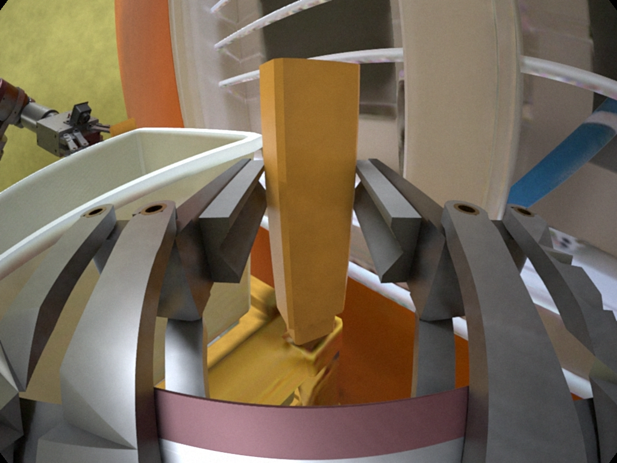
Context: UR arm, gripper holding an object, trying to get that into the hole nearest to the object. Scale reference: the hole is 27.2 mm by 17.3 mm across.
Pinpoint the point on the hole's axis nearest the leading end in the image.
(311, 323)
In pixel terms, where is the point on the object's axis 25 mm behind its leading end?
(310, 301)
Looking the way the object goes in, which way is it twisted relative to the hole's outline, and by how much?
Clockwise, 25°
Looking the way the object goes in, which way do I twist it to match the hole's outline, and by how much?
Counterclockwise, 25°
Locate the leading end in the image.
(310, 329)
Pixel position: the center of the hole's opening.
(312, 329)
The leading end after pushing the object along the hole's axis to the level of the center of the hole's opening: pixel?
(311, 335)
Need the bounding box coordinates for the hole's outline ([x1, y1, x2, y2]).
[288, 311, 335, 349]
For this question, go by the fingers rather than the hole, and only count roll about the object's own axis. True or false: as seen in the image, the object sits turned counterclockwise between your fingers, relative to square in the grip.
True
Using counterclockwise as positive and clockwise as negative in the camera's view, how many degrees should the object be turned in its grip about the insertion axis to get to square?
-26°
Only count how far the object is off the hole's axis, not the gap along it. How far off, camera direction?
5.0 mm too close to the camera.
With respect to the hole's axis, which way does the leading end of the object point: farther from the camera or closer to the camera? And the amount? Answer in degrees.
1° closer
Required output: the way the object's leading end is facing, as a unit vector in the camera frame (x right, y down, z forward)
[0.01, 0.87, 0.49]
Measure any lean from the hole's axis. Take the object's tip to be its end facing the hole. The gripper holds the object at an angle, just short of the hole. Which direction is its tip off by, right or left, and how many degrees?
Left, 5 degrees
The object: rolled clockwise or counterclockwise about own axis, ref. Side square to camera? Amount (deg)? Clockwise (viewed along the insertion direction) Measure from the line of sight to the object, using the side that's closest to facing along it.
26° counterclockwise
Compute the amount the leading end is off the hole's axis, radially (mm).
5.1
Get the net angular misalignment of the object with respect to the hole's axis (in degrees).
5
